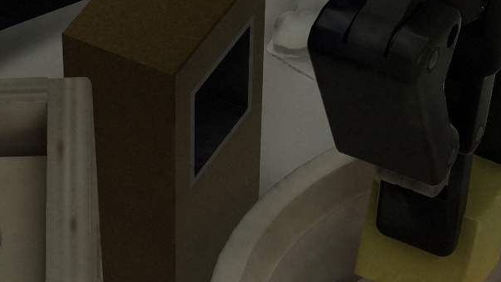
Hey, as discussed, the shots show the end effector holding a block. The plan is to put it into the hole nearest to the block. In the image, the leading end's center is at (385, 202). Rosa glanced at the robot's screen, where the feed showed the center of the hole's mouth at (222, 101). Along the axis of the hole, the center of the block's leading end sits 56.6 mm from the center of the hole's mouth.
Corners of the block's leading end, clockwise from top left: (417, 131), (397, 223), (352, 274), (372, 179)
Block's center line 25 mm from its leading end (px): (471, 236)
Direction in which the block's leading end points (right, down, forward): [-0.88, -0.35, 0.34]
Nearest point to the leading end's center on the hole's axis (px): (407, 171)

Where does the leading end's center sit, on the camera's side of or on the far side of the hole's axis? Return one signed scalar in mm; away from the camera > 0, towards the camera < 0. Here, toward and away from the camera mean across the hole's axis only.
-10.1

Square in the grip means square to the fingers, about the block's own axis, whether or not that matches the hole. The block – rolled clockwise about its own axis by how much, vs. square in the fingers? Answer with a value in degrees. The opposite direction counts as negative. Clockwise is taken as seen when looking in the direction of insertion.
10.0

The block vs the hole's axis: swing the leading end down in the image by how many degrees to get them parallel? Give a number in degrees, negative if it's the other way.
0.3

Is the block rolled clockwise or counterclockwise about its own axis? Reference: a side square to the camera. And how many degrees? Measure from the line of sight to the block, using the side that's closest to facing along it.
Counterclockwise, 33.4°

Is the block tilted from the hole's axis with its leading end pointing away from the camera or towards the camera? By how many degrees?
Towards, 0.4°

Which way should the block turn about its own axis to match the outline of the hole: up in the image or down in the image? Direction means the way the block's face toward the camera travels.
Down
